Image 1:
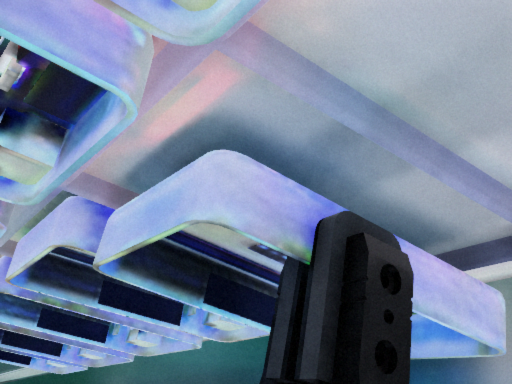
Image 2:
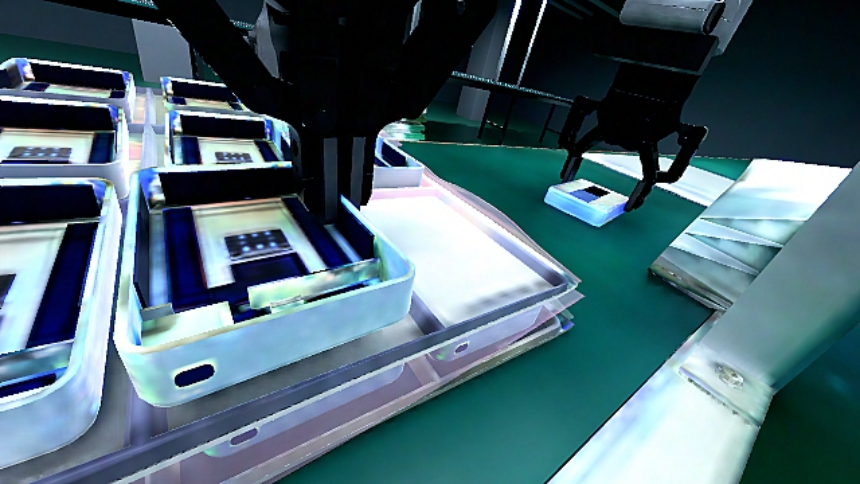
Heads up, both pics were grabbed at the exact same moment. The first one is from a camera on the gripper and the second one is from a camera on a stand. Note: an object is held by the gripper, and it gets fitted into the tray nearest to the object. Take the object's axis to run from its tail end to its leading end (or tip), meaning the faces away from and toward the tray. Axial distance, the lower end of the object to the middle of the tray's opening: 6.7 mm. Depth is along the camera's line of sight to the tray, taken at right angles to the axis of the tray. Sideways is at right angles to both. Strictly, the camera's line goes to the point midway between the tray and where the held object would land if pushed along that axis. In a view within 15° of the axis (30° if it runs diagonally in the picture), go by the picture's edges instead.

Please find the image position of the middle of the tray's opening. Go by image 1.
(307, 217)

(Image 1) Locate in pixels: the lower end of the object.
(308, 252)

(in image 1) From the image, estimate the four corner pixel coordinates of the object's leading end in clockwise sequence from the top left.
(108, 211), (224, 137), (511, 293), (353, 313)

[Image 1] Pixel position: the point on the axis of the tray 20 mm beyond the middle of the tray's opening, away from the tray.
(302, 282)

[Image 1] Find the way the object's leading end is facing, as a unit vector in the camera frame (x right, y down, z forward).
[0.18, -0.88, 0.44]

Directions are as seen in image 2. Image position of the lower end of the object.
(262, 257)

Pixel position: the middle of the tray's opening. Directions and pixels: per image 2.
(278, 258)

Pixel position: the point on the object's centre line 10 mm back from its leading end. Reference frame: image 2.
(259, 234)

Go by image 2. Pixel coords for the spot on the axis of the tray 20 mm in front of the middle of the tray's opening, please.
(278, 215)

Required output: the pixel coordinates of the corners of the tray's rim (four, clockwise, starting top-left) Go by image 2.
(148, 201), (326, 193), (440, 330), (147, 439)

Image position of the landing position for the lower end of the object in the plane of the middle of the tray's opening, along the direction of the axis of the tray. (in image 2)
(263, 272)

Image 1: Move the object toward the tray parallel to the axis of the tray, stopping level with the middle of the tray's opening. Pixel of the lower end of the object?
(309, 231)

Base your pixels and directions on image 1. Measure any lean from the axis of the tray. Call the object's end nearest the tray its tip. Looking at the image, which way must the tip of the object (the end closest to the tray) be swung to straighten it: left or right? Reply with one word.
left

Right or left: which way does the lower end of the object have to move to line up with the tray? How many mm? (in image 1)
1 mm left

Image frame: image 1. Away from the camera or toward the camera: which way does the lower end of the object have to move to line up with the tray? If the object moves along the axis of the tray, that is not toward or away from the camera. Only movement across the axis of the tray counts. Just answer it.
toward

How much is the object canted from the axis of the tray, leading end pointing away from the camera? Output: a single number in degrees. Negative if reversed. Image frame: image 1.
-1
